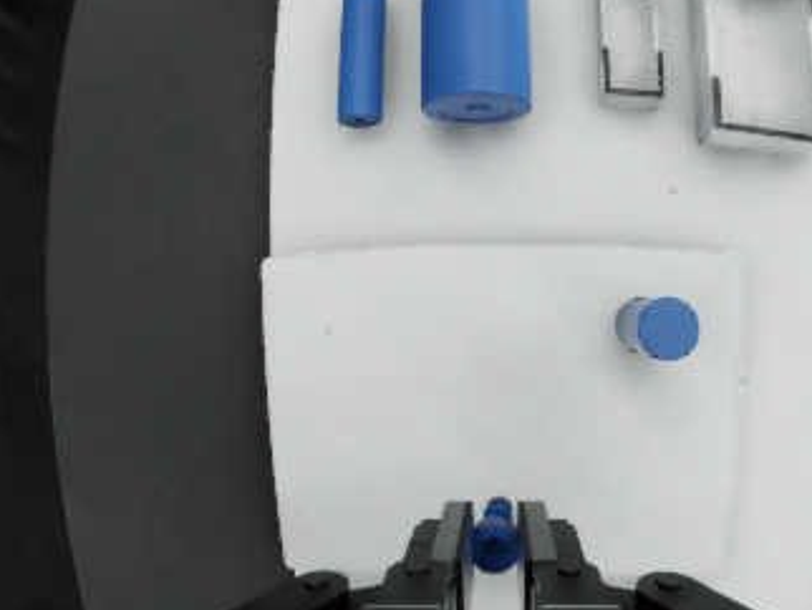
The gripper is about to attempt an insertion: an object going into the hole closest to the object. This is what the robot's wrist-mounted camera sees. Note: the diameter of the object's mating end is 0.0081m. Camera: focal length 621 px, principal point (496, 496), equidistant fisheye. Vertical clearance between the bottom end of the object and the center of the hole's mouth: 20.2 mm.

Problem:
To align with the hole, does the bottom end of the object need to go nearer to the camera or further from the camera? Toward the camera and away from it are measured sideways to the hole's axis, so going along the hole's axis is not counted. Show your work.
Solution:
Leading end at (498, 514), hole at (498, 510)
Gap along the axis ≈ 20.2 mm
Pushed straight in, it lands at (501, 493)
Its miss has a component of 17.1 px nearer to the camera
Scale that way ≈ 3.0 px/mm
Offset = 17.1 / 3.0 = 5.7 mm
=> further
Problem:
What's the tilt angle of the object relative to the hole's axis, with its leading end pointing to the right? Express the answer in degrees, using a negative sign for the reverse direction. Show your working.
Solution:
Leading end at (498, 514)
20 mm back along its center line: (495, 538)
If it were straight, that would be at (494, 539)
The difference has a component of 0.7 px to the right
At about 3.93 px/mm, that's 0.7 / 3.93 = 0.2 mm
Its back end leans asin(0.2 / 20) = 1° that way, so its leading end points to the left
=> -1
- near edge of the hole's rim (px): (500, 497)
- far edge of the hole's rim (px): (496, 524)
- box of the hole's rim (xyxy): [485, 497, 512, 524]
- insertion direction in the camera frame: [0.05, -0.29, 0.95]
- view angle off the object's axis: 18 deg
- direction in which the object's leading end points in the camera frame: [0.04, -0.28, 0.96]
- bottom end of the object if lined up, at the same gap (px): (495, 532)
